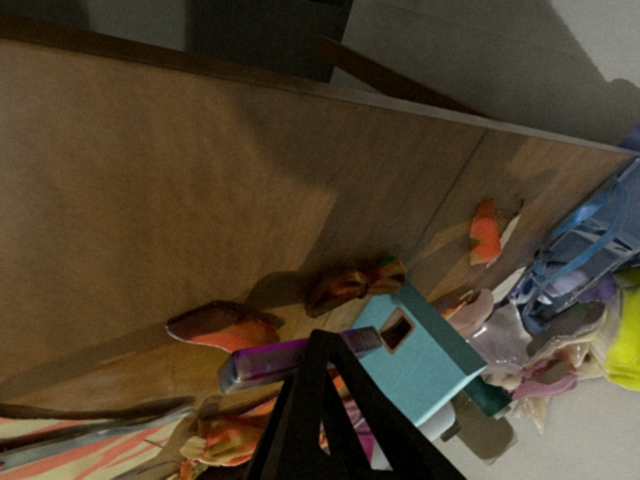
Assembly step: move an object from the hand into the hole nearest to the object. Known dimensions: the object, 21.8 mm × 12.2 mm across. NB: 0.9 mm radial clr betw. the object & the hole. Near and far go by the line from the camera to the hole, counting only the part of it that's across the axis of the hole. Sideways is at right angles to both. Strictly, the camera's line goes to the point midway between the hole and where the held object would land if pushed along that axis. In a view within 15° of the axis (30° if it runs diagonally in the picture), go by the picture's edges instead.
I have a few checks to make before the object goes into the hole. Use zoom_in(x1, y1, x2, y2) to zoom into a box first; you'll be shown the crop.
zoom_in(220, 240, 460, 480)
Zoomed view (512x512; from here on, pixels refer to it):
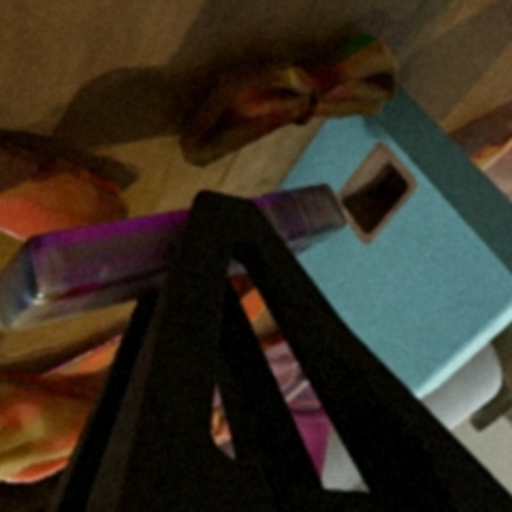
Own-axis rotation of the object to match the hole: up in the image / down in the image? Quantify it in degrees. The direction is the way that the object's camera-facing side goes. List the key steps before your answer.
Across its leading end, its midline runs from (306, 198) to (326, 241)
Matched to the hole, that would run from (304, 201) to (329, 239)
So it's rolled about 13° down in the image
Final answer: up, 13°
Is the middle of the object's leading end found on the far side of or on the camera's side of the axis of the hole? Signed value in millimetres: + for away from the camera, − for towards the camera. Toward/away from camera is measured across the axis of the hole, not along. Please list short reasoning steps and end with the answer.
Leading end at (316, 219), hole at (373, 193)
Gap along the axis ≈ 29.7 mm
Pushed straight in, it lands at (383, 201)
Its miss has a component of 7.5 px towards the camera
Scale that way ≈ 2.71 px/mm
Offset = 7.5 / 2.71 = 2.8 mm
Final answer: -2.8
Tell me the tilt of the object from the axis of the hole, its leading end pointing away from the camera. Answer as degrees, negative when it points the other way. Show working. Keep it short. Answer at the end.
If it were straight, the object would be seen about 43° from end-on
It's seen about 44° from end-on
Its rear end leans 44 - 43 = 1° away from the camera, so its leading end points towards the camera
Final answer: -1
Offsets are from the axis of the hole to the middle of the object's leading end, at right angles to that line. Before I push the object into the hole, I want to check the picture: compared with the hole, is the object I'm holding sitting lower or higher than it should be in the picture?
lower
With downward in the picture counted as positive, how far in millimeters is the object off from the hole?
+2.8 mm
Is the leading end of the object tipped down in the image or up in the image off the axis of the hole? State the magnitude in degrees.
down, 2°
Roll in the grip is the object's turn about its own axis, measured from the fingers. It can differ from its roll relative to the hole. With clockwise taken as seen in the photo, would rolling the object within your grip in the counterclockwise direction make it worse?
No
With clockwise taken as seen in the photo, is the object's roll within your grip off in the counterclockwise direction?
No
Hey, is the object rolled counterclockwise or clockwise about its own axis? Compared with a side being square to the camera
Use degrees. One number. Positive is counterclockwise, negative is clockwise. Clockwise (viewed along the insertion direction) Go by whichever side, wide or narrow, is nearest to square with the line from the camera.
16
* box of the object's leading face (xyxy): [287, 182, 349, 251]
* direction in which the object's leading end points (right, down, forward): [0.78, 0.06, 0.62]
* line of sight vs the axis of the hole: 38°
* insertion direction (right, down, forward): [0.76, 0.04, 0.64]
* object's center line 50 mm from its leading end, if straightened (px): (161, 262)
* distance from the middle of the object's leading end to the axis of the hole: 3.9 mm
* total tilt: 2°
